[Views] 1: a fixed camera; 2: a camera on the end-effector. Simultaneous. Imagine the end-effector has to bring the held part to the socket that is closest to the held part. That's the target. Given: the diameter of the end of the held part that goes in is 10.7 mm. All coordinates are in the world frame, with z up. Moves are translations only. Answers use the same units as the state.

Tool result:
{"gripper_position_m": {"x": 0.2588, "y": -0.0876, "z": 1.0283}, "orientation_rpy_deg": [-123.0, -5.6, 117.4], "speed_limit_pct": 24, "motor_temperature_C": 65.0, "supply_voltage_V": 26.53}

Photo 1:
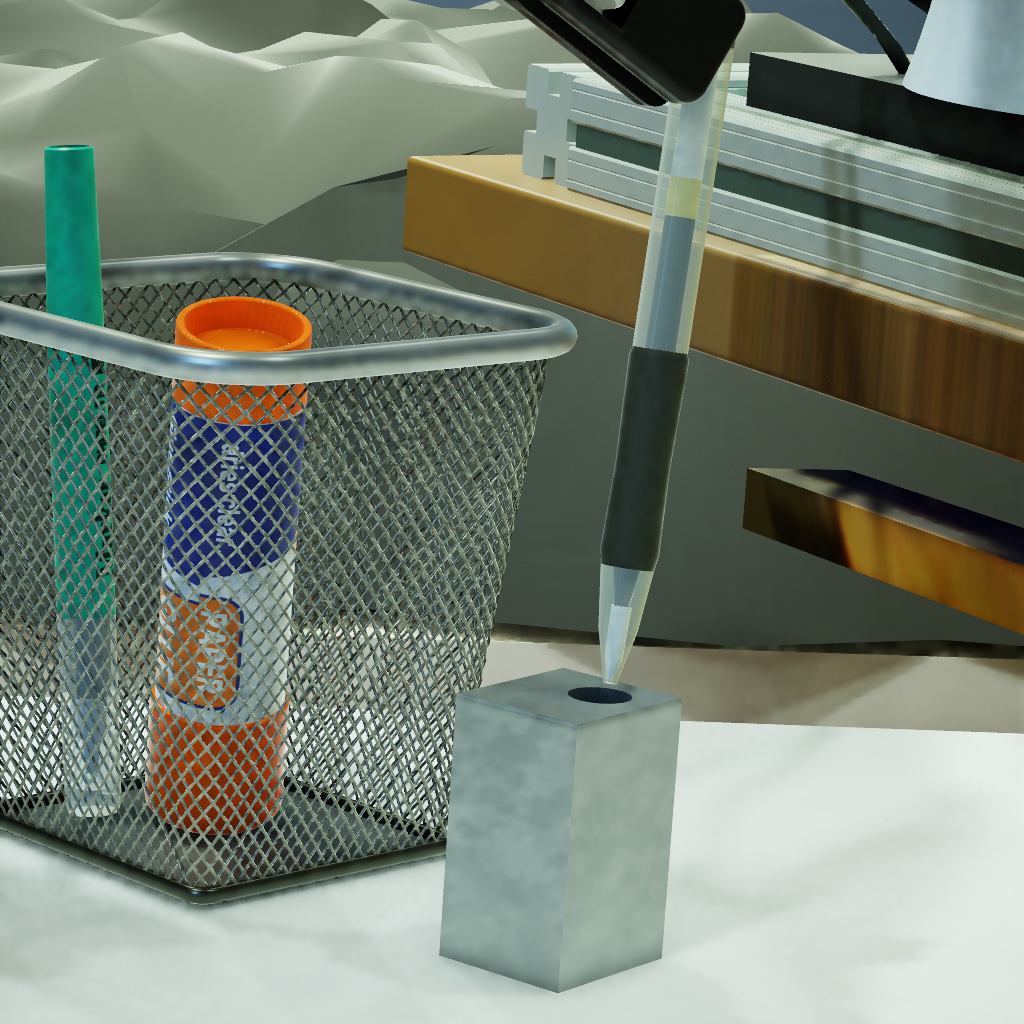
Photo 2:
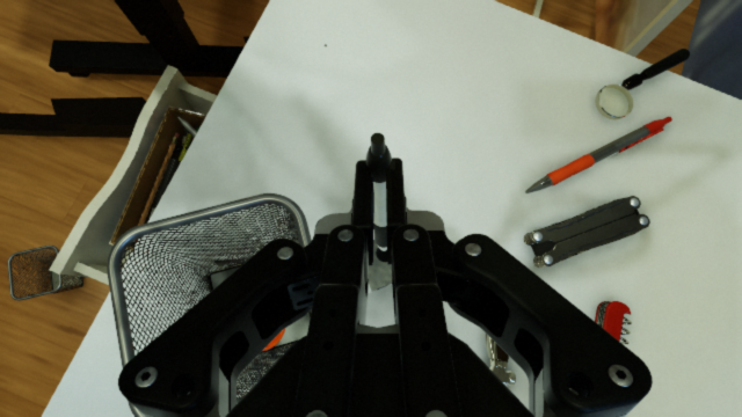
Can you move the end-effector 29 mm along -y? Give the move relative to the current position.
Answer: {"x": 0.0000, "y": -0.0290, "z": 0.0000}
